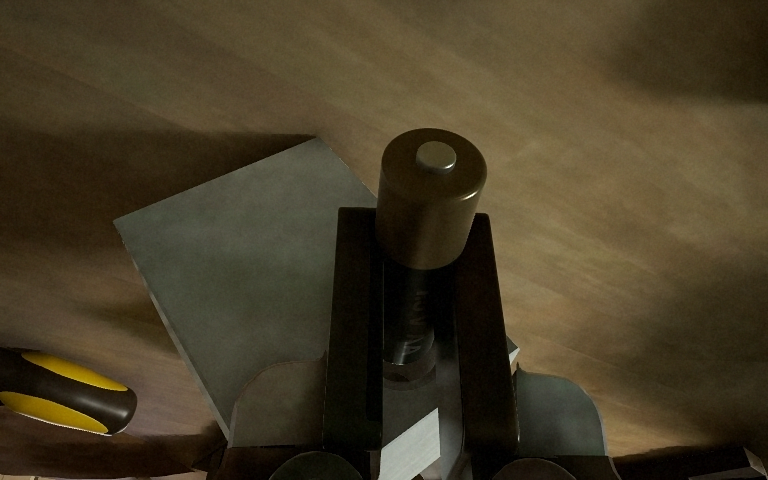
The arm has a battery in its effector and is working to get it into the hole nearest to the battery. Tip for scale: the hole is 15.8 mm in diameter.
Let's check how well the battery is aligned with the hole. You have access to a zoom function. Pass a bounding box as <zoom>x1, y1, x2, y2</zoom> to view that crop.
<zoom>220, 130, 570, 480</zoom>
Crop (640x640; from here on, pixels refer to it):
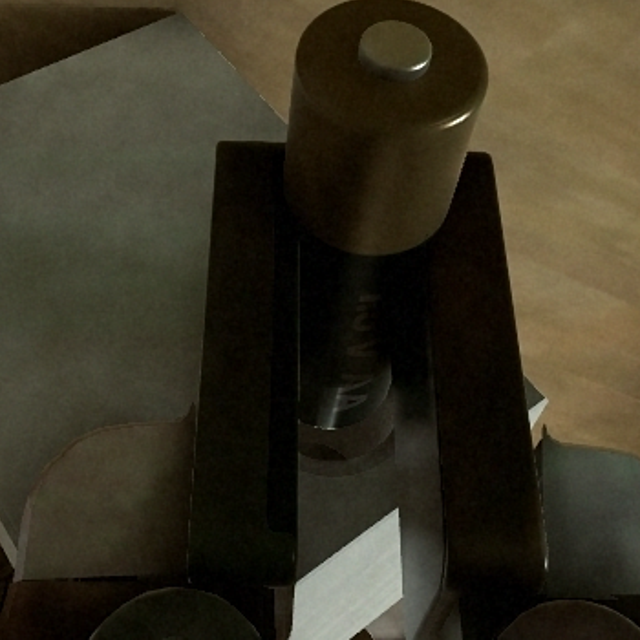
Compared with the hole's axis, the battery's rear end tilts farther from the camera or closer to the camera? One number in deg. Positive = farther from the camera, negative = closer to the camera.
-1
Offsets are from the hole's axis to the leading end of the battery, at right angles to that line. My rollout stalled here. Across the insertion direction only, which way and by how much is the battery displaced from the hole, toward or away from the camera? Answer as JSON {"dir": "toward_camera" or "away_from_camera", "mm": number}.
{"dir": "away_from_camera", "mm": 1.8}
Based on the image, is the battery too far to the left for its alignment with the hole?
Yes
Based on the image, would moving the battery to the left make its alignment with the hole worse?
Yes
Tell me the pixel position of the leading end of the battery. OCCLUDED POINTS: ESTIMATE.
(326, 374)
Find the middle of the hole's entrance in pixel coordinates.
(329, 393)
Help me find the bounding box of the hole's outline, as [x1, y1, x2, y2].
[259, 332, 400, 460]
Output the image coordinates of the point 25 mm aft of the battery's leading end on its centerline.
(353, 247)
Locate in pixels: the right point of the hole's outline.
(399, 409)
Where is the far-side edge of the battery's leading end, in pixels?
(337, 321)
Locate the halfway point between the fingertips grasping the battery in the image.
(350, 212)
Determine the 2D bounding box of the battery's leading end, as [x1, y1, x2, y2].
[263, 319, 389, 433]
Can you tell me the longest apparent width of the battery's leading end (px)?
127
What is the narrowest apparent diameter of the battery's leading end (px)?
113
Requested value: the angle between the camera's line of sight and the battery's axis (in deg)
28
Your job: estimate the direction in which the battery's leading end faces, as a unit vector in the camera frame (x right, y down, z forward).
[-0.08, 0.61, 0.79]
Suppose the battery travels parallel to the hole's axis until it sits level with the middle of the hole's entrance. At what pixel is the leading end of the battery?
(325, 377)
